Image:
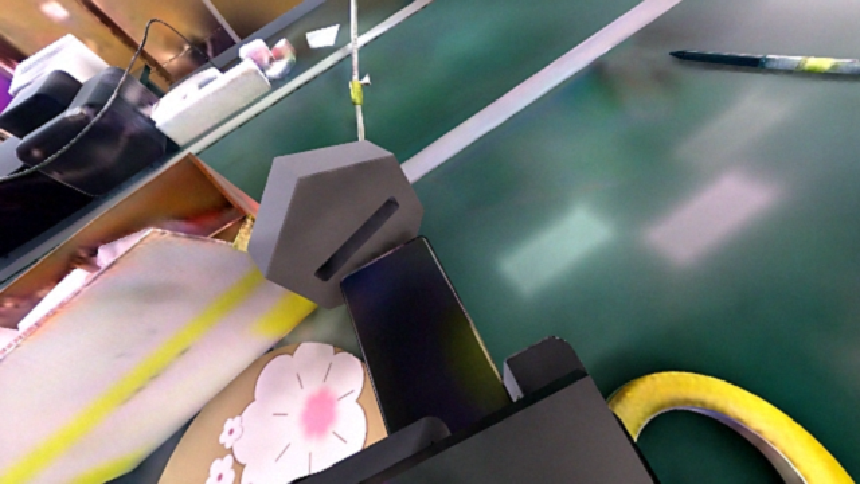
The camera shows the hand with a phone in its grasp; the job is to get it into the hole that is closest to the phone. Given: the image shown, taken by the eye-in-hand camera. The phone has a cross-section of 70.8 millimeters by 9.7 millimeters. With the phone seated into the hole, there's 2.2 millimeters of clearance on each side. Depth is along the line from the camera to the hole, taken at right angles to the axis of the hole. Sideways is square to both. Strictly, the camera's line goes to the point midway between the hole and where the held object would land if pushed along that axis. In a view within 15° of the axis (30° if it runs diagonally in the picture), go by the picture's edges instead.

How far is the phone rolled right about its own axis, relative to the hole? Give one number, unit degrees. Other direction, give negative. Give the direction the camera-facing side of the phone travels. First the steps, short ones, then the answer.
Across its leading end, its midline runs from x=342, y=279 to x=422, y=235
Matched to the hole, that would run from x=342, y=279 to x=422, y=235
So it's rolled about 0°
Answer: 0
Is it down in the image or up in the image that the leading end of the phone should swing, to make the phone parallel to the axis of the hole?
down
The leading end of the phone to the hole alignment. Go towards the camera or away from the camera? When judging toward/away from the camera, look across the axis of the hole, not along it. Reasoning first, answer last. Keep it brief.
Leading end at x=382, y=257, hole at x=359, y=238
Gap along the axis ≈ 11.7 mm
Pushed straight in, it lands at x=373, y=249
Its miss has a component of 18.1 px away from the camera
Scale that way ≈ 0.96 px/mm
Offset = 18.1 / 0.96 = 18.9 mm
Answer: towards
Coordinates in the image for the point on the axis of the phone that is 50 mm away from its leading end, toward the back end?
x=409, y=319
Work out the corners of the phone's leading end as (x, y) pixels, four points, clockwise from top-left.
x=339, y=277, x=421, y=233, x=424, y=238, x=345, y=281
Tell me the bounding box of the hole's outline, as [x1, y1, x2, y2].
[312, 194, 400, 282]
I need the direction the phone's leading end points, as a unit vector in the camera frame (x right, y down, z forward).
[-0.42, -0.78, 0.47]
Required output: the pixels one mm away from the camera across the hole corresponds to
1.0
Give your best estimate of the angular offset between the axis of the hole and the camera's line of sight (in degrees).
45°
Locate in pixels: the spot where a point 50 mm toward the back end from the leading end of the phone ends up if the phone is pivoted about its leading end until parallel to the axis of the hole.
x=429, y=298
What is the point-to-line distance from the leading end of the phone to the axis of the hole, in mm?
18.9 mm
